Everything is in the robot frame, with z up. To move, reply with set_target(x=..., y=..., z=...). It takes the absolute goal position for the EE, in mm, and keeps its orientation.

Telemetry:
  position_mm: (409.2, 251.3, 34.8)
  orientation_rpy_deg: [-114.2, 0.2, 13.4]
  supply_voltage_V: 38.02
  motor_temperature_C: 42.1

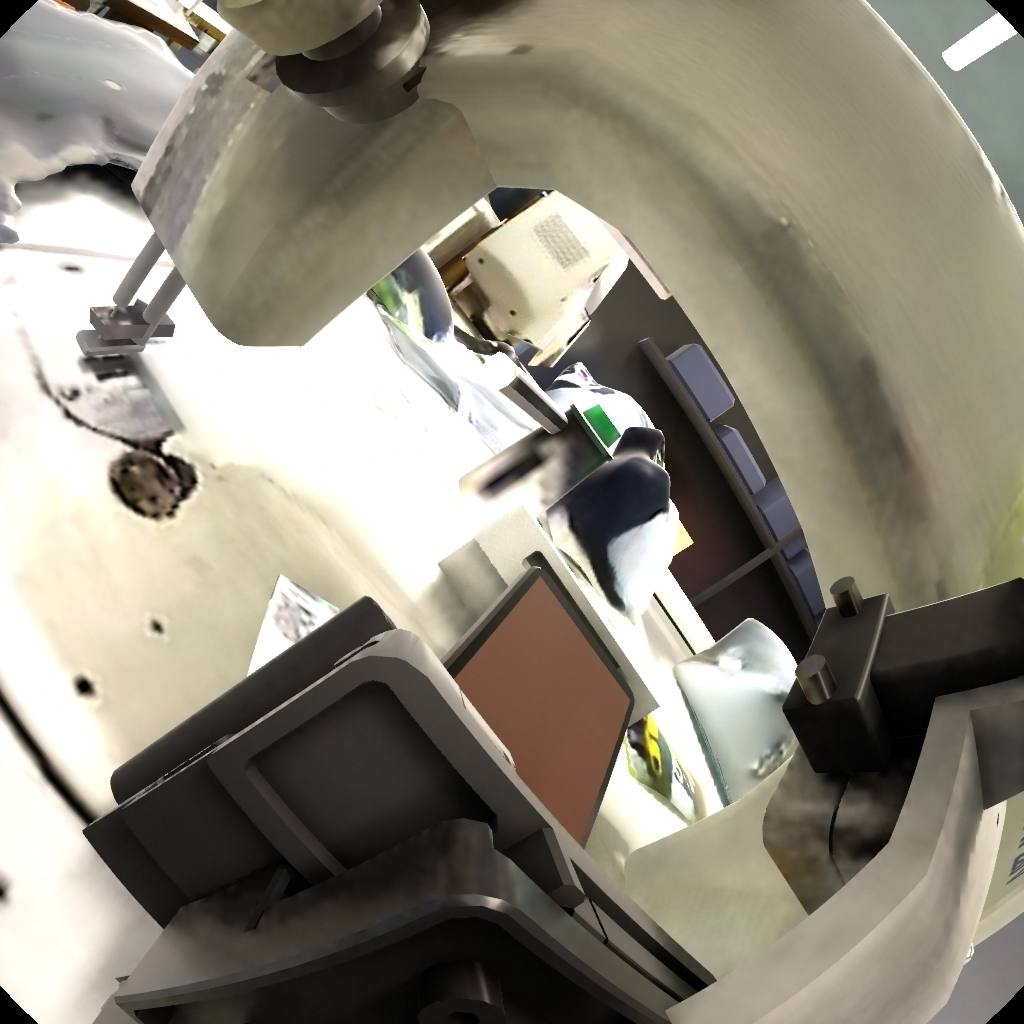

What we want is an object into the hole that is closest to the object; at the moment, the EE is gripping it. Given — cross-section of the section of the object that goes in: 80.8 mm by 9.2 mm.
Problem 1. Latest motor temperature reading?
42.1 C
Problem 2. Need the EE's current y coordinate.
251.3
